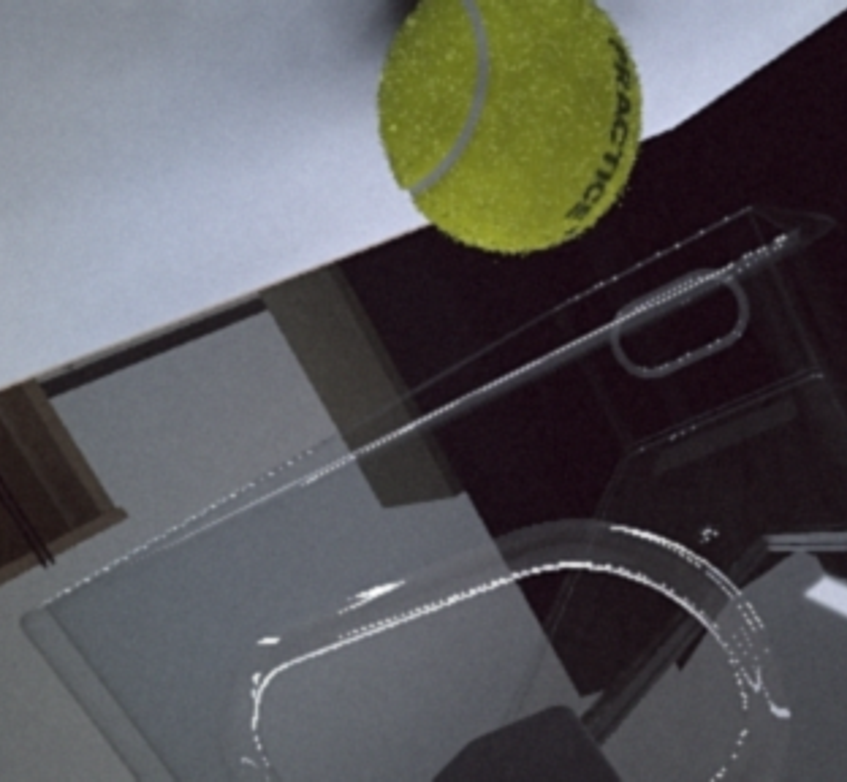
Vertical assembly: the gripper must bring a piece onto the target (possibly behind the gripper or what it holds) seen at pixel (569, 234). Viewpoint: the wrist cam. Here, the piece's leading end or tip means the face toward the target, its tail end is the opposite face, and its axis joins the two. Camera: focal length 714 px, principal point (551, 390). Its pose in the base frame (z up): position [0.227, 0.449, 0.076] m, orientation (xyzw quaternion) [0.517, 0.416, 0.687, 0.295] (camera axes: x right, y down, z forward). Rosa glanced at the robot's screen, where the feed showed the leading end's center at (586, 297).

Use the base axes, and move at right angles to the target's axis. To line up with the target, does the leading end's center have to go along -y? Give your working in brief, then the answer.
Move right ≈ 3.3 mm, along [-0.38, 0.93, 0.00]
Move to the far side ≈ 5.3 mm, along [0.93, 0.38, 0.00]
y: 3.3 × 0.93 + 5.3 × 0.38 = 5.1 mm
=> No

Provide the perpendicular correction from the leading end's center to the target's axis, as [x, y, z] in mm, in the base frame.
[3.6, 5.1, 0.0]

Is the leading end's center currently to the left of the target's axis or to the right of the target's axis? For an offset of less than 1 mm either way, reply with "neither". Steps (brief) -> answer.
Leading end at (586, 297), target at (569, 234)
Gap along the axis ≈ 16.5 mm
Pushed straight on, it lands at (556, 239)
Its miss has a component of 13.1 px left
Scale that way ≈ 3.93 px/mm
Offset = 13.1 / 3.93 = 3.3 mm
=> Left

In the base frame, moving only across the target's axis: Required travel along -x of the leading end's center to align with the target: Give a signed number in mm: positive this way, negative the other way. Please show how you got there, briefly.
Move right ≈ 3.3 mm, along [-0.38, 0.93, 0.00]
Move to the far side ≈ 5.3 mm, along [0.93, 0.38, 0.00]
x: 3.3 × -0.38 + 5.3 × 0.93 = 3.7 mm
=> -3.7

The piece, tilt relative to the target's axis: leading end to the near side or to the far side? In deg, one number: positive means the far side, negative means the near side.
0

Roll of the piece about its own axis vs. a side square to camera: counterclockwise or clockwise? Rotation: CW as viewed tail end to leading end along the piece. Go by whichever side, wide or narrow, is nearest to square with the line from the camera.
Counterclockwise

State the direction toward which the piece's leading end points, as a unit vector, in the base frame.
[0.01, 0.01, -1.00]
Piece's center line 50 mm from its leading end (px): (673, 467)
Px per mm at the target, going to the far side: 0.2
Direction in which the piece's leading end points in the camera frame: [-0.46, -0.88, -0.11]
